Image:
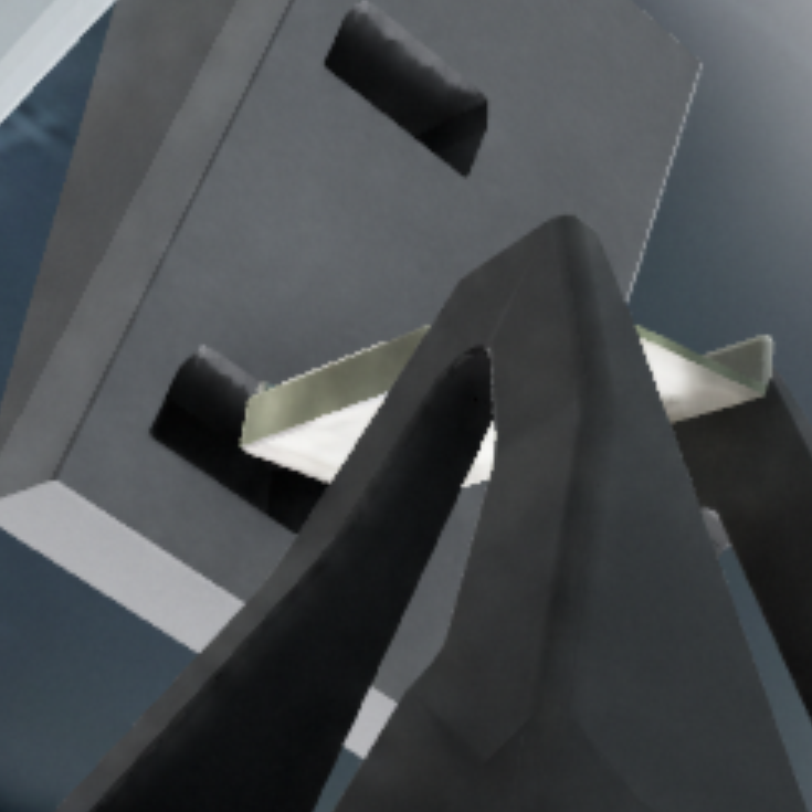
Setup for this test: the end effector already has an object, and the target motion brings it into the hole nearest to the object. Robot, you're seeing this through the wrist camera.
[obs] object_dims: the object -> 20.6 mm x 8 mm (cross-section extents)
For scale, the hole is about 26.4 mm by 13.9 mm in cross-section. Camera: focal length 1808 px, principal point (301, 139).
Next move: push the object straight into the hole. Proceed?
Not yet. Roll the object 13 deg clockwise, as seen from its tail end. Shift the object 2.3 mm toward the top of the picture and 6.1 mm to the far side. Then push it straight in.

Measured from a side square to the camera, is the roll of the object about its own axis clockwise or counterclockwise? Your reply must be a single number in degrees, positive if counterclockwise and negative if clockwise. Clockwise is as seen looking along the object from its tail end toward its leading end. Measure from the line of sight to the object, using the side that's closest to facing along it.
-34

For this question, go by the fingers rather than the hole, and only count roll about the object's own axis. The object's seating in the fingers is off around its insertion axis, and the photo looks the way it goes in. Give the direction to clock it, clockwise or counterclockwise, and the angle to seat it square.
clockwise, 12°

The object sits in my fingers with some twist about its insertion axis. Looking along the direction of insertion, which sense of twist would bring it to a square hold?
Clockwise
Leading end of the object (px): (322, 444)
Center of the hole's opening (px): (257, 443)
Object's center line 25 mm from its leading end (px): (467, 393)
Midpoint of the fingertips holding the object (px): (617, 321)
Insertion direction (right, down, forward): [-0.56, 0.30, 0.77]
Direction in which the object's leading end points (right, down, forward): [-0.56, 0.33, 0.76]
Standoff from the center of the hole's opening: 20.7 mm
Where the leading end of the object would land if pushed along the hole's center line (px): (221, 475)
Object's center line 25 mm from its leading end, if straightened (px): (468, 400)
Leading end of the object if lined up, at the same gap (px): (358, 411)
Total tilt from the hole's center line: 1 deg
